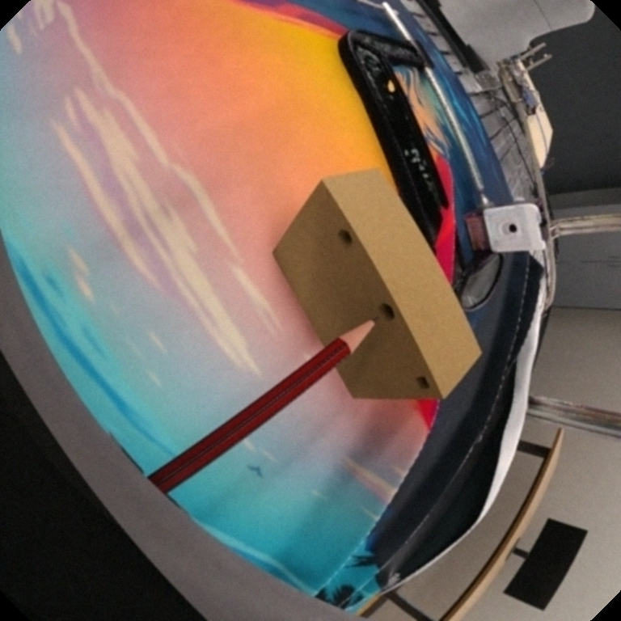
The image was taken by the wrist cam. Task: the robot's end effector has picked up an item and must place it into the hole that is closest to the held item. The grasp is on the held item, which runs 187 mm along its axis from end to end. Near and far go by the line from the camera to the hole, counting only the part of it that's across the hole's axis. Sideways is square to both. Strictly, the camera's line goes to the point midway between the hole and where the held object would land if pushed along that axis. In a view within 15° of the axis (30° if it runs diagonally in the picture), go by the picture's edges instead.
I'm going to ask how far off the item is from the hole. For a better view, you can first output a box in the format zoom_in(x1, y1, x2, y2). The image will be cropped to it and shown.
zoom_in(300, 270, 430, 400)
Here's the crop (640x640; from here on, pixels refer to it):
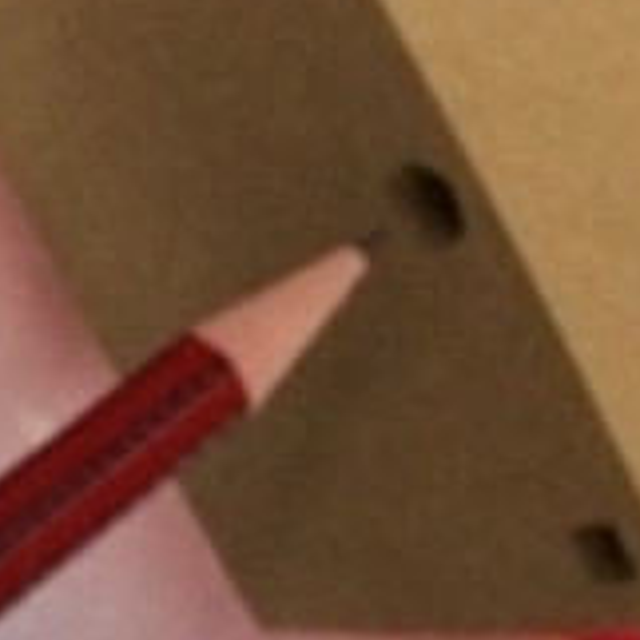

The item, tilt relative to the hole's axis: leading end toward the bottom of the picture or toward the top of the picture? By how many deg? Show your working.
Leading end at (389, 228)
30 mm back along its center line: (88, 477)
If it were straight, that would be at (65, 440)
The difference has a component of 43.3 px toward the bottom of the picture
At about 16.23 px/mm, that's 43.3 / 16.23 = 2.7 mm
Its back end leans asin(2.7 / 30) = 5° that way, so its leading end points toward the top of the picture
Answer: Up, 5°

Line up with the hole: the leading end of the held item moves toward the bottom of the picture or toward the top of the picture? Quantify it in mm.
Down, 0.1 mm

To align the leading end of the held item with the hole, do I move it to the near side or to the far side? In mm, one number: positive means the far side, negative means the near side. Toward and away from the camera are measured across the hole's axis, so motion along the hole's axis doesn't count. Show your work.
Leading end at (389, 228), hole at (424, 207)
Gap along the axis ≈ 5.7 mm
Pushed straight in, it lands at (439, 195)
Its miss has a component of 19.4 px to the near side
Scale that way ≈ 8.62 px/mm
Offset = 19.4 / 8.62 = 2.3 mm
Answer: 2.3
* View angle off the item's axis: 52°
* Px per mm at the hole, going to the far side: 8.5
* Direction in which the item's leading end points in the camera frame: [0.73, -0.50, 0.46]
